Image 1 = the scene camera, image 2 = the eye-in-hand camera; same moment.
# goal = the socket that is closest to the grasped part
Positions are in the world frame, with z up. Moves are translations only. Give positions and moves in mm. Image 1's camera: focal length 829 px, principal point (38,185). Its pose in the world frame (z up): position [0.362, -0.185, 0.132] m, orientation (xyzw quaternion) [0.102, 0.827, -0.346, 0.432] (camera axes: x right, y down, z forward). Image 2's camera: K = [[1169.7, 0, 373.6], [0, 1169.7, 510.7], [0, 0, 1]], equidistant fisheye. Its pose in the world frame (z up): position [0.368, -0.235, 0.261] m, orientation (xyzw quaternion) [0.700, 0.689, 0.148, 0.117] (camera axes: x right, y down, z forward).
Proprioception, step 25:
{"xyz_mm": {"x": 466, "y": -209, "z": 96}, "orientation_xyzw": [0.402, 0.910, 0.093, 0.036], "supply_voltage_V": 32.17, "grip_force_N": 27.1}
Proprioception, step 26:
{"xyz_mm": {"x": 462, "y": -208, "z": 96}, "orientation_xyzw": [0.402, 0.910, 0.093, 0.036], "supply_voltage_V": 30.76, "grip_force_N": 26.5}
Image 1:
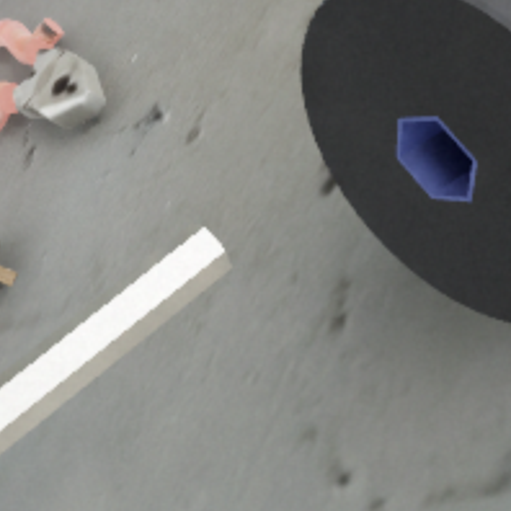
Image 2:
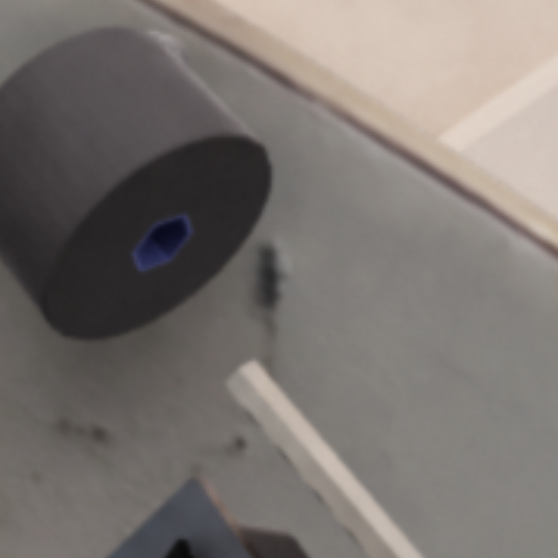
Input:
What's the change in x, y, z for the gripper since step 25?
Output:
{"x": -4, "y": 1, "z": 0}
